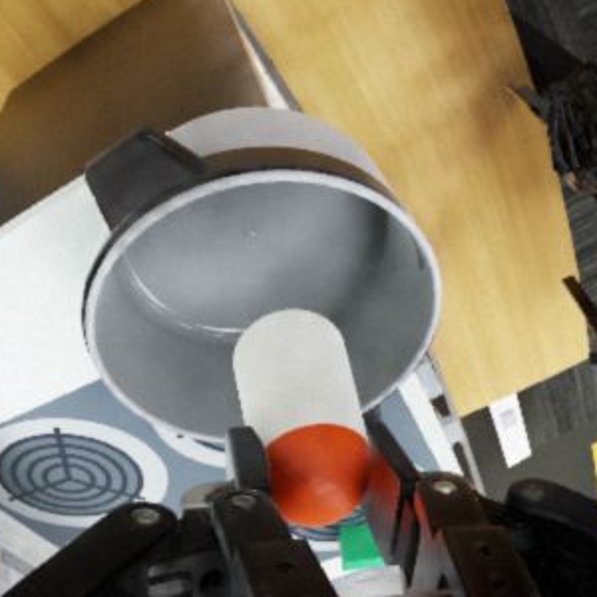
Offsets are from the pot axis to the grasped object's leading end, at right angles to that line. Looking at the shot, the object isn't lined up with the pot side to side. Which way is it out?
Right

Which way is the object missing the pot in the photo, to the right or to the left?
It's missing it to the right.

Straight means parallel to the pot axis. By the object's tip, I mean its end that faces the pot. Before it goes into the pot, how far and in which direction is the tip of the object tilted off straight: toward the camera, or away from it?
8.0° away from the camera

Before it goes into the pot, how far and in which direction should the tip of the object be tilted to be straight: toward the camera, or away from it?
8.0° toward the camera

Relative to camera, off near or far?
Near

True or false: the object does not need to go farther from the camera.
False

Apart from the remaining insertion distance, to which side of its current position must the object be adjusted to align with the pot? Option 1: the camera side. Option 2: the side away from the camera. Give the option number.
2
